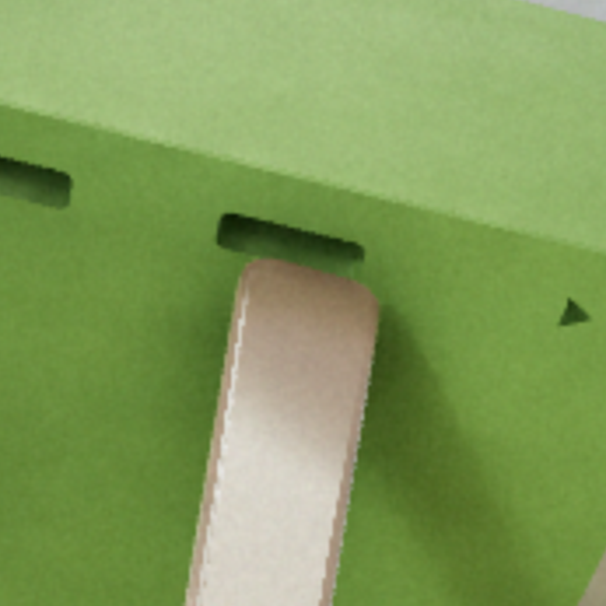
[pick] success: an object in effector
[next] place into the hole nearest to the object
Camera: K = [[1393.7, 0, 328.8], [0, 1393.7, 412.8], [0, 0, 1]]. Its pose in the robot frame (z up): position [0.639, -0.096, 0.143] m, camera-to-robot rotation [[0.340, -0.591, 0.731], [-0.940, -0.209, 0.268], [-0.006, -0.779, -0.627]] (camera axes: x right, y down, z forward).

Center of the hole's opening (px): [290, 246]
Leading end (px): [311, 280]
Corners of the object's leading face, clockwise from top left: [253, 248], [379, 283], [368, 312], [244, 277]
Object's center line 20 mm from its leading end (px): [287, 427]
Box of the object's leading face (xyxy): [244, 248, 379, 312]
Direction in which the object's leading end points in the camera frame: [0.08, -0.60, 0.79]
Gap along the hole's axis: 1.2 mm
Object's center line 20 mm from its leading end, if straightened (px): [287, 434]
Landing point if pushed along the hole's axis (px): [313, 272]

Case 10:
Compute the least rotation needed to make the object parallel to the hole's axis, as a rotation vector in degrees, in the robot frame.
[0, -2, 0]

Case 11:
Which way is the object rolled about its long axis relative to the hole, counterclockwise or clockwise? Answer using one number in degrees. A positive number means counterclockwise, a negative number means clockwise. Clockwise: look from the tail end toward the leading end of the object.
-2

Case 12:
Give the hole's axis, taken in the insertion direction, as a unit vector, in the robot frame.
[0.96, 0.27, 0.00]

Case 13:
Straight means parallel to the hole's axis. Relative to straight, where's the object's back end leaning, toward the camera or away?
It's leaning toward the camera.

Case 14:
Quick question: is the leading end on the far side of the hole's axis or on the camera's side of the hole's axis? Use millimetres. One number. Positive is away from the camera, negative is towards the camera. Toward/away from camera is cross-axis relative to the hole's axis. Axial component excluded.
2.2
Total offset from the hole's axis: 3.1 mm
